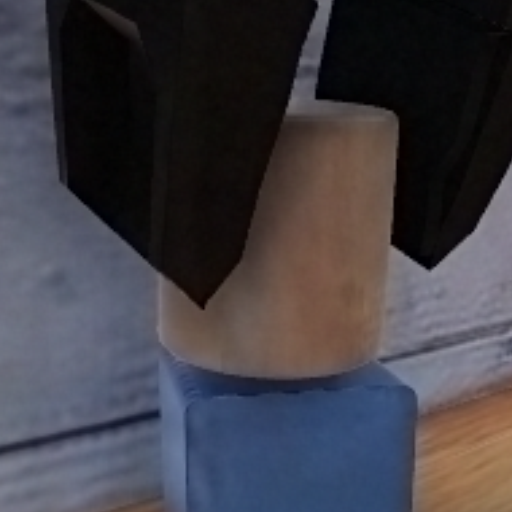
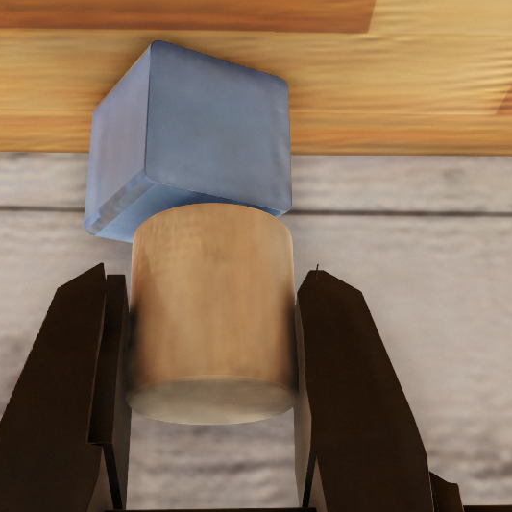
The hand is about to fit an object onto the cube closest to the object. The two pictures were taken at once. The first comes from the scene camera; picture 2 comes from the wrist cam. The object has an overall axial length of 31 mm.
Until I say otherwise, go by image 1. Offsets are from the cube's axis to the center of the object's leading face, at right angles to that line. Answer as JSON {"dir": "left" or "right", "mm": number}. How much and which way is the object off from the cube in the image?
{"dir": "left", "mm": 1.1}
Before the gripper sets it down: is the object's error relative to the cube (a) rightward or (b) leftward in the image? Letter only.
b
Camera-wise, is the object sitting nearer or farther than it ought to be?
nearer
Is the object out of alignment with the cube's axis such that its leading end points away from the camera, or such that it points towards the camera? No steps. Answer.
Away
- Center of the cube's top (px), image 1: (278, 361)
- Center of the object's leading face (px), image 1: (269, 343)
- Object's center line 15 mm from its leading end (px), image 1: (275, 229)
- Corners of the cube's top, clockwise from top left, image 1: (160, 341), (350, 331), (416, 383), (186, 398)
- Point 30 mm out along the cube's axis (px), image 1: (279, 140)
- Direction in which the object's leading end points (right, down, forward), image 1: [-0.05, 0.96, 0.28]
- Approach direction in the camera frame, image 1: [0.00, 0.98, 0.21]
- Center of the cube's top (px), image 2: (185, 224)
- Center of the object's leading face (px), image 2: (212, 237)
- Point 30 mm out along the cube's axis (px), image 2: (180, 384)
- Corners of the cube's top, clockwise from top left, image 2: (83, 234), (145, 179), (292, 213), (217, 259)
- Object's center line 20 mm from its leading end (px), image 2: (212, 343)
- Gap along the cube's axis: 4.3 mm
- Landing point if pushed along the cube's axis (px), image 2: (213, 215)
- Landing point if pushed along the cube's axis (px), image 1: (269, 374)
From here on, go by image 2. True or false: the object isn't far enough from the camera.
True
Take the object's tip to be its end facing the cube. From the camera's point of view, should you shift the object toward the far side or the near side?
The far side
